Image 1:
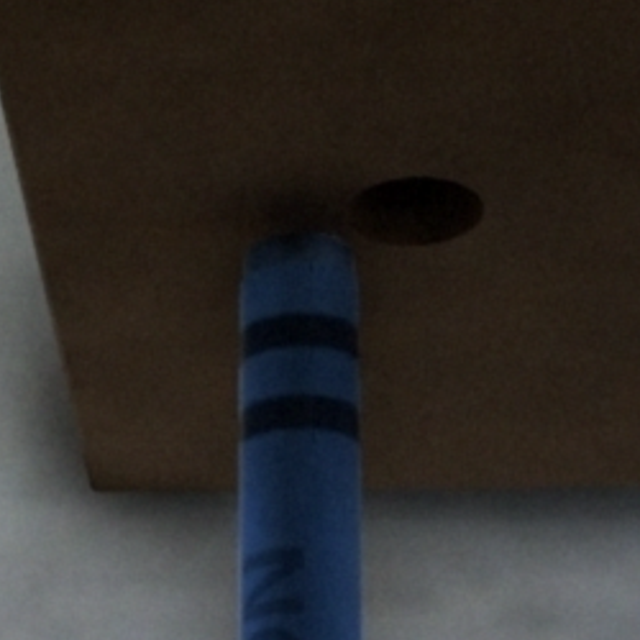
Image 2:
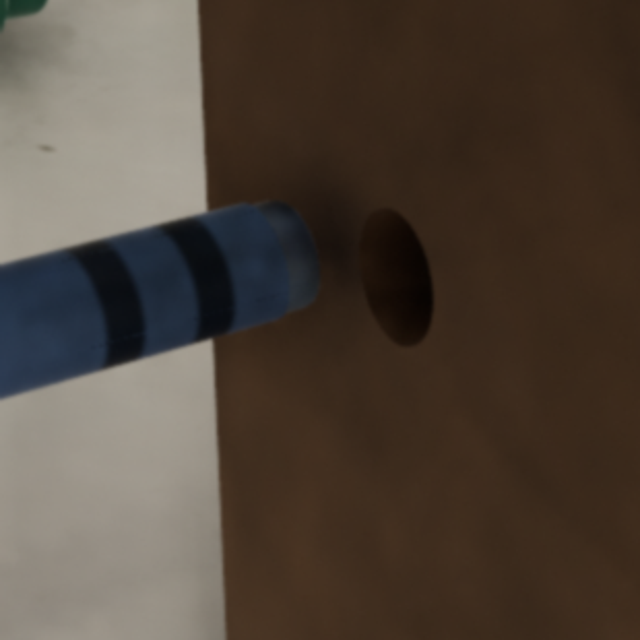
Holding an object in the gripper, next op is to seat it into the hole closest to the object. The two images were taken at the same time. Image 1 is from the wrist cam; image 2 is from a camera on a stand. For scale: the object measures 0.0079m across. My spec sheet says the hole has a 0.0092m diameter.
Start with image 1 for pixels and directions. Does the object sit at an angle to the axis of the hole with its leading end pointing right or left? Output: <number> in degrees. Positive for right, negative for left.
-1
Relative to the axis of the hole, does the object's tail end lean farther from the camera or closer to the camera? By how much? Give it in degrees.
4° farther
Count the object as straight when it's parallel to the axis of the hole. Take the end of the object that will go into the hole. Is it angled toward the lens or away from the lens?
Toward the lens
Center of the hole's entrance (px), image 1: (414, 212)
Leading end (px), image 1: (298, 252)
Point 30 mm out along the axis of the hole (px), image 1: (416, 624)
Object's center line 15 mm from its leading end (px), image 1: (299, 458)
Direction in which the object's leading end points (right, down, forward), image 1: [0.04, -0.96, 0.29]
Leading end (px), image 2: (294, 252)
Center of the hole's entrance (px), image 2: (395, 277)
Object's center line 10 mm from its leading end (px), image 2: (145, 292)
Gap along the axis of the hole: 2.8 mm
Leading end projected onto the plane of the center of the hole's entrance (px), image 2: (335, 244)
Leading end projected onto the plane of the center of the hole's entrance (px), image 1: (299, 215)
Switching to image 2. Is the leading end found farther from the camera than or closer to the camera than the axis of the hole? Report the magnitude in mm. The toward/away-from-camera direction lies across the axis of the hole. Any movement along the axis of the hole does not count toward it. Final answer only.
7.1 mm farther
